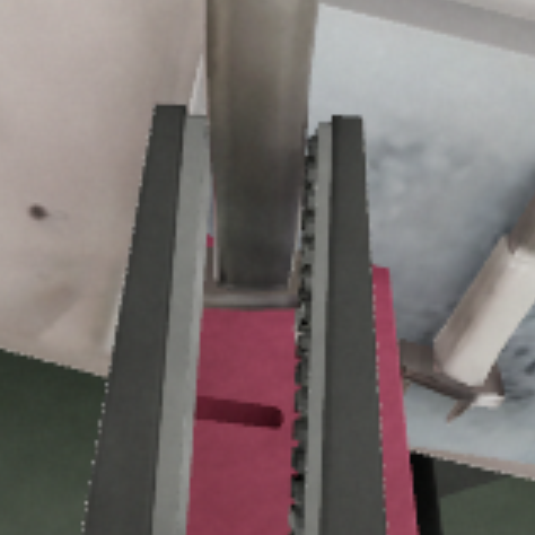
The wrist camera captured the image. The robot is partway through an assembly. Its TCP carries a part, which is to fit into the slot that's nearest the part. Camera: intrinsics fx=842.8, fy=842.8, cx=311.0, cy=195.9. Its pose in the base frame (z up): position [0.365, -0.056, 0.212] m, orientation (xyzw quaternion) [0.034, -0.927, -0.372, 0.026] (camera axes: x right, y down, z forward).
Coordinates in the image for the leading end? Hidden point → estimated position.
(245, 343)
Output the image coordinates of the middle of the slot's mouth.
(229, 412)
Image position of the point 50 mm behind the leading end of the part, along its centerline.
(248, 222)
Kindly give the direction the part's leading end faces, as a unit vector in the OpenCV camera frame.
[-0.07, 0.58, 0.81]
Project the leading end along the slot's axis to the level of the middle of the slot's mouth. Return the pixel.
(208, 439)
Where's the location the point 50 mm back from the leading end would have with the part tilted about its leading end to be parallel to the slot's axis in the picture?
(304, 190)
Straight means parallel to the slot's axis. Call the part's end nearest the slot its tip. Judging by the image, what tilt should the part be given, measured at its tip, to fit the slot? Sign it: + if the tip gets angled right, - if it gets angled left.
-8.4°
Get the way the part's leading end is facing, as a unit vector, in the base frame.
[-0.01, 0.98, -0.19]
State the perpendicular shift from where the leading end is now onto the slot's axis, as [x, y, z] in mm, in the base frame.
[-5.3, 1.1, -9.2]
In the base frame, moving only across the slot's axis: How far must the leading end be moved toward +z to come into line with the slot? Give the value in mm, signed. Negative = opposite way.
-9
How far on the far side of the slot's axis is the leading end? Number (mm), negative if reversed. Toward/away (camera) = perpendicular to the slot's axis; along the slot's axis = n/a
-10
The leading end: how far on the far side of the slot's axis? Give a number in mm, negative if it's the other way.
-10
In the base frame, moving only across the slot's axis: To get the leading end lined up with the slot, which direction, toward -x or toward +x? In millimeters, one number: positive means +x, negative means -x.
-5
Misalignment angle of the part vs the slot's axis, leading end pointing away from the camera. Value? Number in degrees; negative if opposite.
13.7
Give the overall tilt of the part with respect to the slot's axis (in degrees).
16.0°
